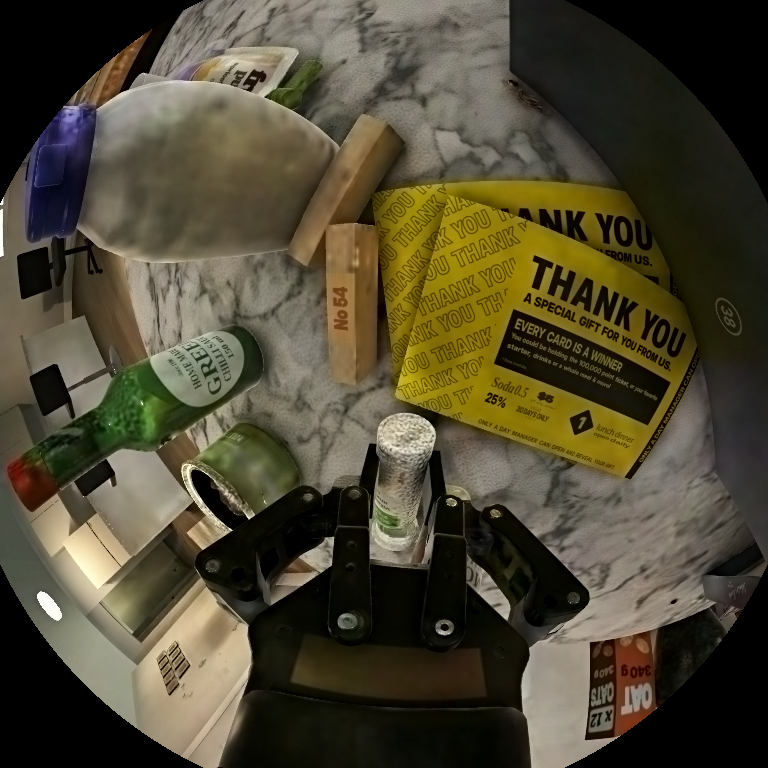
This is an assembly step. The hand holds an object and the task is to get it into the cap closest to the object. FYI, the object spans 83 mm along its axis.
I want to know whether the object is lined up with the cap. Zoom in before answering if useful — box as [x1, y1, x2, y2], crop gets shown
[310, 400, 470, 560]
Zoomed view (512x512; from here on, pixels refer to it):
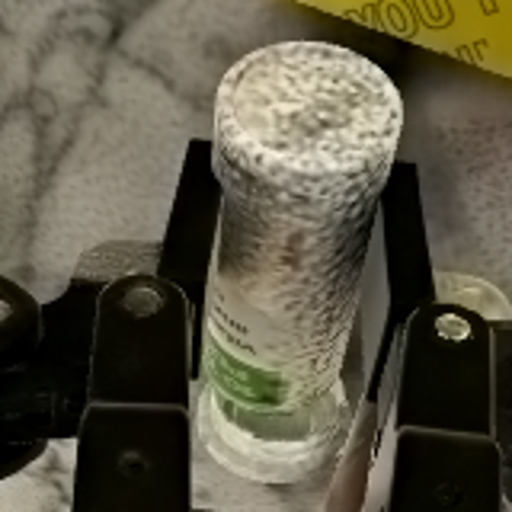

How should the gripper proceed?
Tilt the object's back end 10.6° farther from the camera, pivoting on its leading end. Shift the object 2.8 mm right and 2.6 mm closer to the camera. Then slide it straight in.
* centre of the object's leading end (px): (269, 370)
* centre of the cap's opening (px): (279, 390)
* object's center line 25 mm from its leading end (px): (279, 309)
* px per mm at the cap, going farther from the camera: 3.5
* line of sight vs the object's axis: 29.2°
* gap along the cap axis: 3.0 mm
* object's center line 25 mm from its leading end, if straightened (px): (283, 292)
